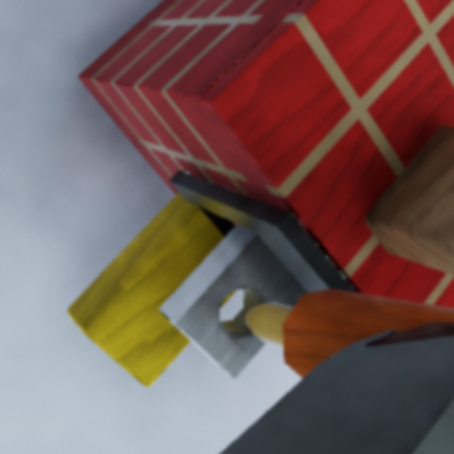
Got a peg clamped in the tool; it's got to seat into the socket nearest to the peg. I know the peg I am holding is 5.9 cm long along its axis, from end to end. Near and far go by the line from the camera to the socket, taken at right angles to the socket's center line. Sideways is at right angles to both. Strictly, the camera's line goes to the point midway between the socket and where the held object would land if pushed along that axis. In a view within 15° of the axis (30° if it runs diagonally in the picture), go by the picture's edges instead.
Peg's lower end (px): (253, 317)
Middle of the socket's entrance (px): (242, 312)
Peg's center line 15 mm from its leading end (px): (314, 334)
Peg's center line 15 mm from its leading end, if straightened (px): (306, 350)
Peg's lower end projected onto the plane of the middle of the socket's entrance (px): (243, 311)
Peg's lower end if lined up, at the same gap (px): (252, 318)

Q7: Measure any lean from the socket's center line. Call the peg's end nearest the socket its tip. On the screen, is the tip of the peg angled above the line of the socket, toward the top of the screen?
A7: No

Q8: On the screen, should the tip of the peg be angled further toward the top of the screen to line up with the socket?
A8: Yes

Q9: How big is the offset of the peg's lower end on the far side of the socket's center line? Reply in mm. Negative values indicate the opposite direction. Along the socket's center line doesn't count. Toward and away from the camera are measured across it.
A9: 0.1
